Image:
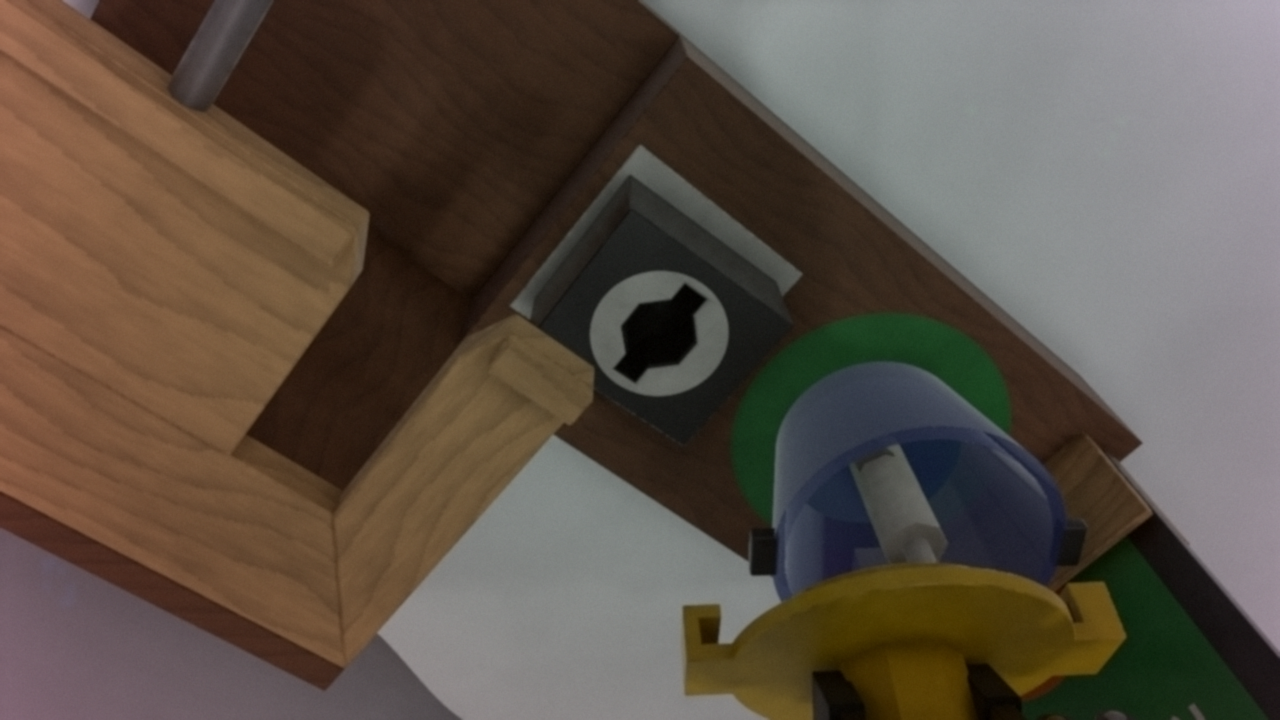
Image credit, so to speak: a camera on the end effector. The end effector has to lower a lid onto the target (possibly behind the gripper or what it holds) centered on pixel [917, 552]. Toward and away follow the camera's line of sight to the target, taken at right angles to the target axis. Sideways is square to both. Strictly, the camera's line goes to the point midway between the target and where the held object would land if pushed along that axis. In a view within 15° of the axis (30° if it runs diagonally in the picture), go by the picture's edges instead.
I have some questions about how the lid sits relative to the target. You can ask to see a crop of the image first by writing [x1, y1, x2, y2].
[530, 40, 1210, 720]
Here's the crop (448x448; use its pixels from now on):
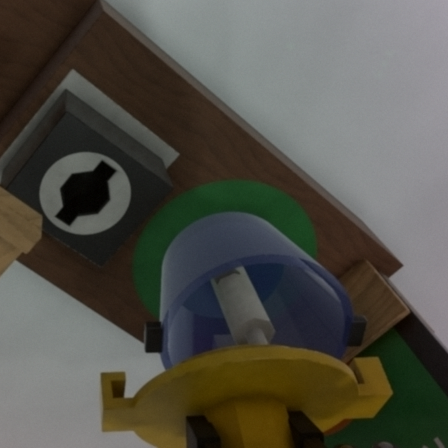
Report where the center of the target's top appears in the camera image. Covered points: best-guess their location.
(255, 337)
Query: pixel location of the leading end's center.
(234, 377)
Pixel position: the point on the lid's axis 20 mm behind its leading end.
(248, 439)
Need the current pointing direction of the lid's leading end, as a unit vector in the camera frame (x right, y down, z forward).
[-0.03, -0.74, 0.67]
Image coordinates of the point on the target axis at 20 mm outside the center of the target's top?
(273, 377)
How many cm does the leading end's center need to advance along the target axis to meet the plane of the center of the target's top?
2.0 cm
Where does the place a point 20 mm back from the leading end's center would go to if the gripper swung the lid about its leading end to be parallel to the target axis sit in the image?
(251, 425)
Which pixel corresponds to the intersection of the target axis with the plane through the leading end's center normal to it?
(272, 376)
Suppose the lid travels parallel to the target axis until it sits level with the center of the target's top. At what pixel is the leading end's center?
(219, 338)
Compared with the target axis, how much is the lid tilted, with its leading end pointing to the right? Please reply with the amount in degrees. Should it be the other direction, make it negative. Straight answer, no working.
7
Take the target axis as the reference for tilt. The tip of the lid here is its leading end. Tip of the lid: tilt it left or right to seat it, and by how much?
Left by 7°
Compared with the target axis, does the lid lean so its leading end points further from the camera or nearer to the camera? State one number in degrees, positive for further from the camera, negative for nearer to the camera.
-19
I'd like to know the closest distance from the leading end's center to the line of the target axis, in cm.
1.2 cm
